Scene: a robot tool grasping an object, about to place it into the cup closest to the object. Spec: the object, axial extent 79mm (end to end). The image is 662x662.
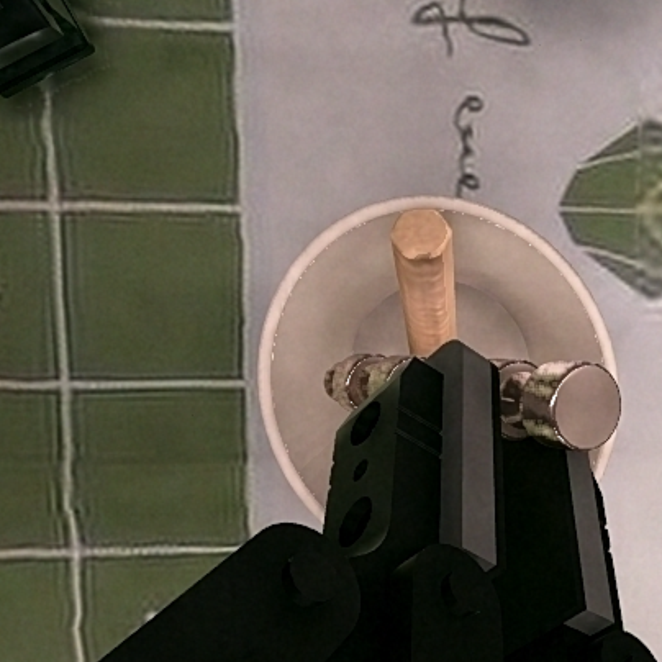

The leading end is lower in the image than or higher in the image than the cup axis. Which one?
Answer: Higher
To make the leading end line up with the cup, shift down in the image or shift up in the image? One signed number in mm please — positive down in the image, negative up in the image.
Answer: 3
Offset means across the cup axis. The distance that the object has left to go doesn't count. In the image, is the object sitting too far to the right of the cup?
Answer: No
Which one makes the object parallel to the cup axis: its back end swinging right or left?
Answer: Left
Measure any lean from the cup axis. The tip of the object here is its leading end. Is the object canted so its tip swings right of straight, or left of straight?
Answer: Left
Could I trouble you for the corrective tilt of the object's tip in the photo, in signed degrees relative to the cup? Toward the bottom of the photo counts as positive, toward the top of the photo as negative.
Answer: -2°
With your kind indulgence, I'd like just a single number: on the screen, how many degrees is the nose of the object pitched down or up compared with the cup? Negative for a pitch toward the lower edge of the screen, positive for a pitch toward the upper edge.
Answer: -2°
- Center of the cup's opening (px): (438, 393)
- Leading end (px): (341, 382)
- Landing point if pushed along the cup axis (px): (342, 381)
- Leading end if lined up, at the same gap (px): (438, 394)
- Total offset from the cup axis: 19 mm
